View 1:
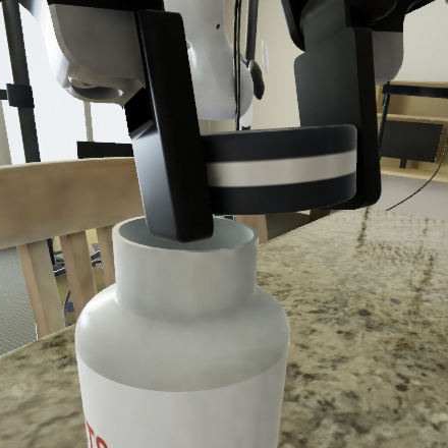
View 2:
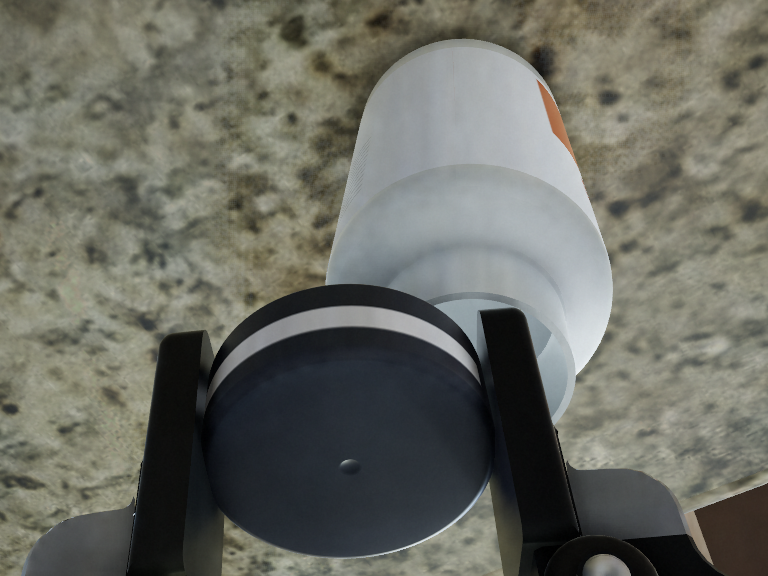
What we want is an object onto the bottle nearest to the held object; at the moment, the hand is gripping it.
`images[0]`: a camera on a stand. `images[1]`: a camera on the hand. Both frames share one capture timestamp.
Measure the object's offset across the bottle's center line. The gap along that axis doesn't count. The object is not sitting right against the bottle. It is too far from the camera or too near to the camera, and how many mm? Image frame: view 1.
Too far from the camera, by 5.4 mm.

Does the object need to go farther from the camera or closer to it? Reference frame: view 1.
Closer to the camera, by 5.4 mm.

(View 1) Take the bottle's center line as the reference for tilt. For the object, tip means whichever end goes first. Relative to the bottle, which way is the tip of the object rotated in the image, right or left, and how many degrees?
Right, 8 degrees

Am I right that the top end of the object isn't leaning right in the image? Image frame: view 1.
Yes

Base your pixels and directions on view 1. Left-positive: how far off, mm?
-17.7 mm

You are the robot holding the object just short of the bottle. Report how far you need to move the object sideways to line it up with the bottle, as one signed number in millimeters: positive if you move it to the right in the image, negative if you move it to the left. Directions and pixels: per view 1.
-17.7 mm
